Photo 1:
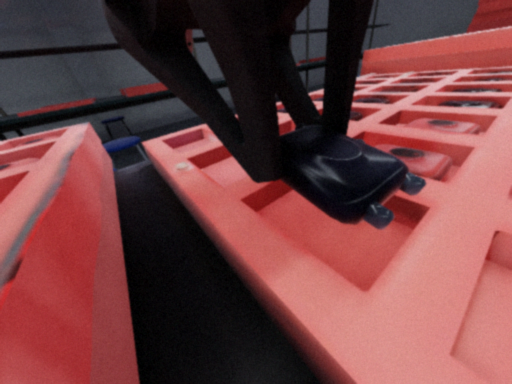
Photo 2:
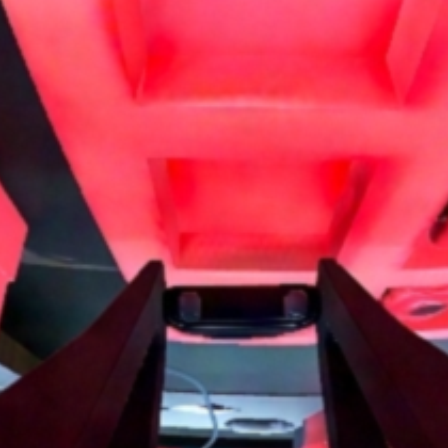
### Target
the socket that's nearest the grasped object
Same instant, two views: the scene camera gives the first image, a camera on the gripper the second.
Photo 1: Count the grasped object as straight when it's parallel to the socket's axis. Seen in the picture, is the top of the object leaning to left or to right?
right

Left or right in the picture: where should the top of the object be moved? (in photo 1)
Left

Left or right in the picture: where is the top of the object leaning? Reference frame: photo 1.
Right

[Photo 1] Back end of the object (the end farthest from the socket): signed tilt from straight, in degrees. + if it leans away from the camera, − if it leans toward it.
-5°

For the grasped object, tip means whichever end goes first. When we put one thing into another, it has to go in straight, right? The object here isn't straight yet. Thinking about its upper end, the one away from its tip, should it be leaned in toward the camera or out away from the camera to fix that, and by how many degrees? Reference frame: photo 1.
Out away from the camera, 5 degrees.

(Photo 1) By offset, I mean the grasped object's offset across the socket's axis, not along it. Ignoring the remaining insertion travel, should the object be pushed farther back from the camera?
Yes.

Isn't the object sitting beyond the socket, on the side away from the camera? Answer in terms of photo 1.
No

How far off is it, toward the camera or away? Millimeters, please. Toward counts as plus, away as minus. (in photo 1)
+4.6 mm
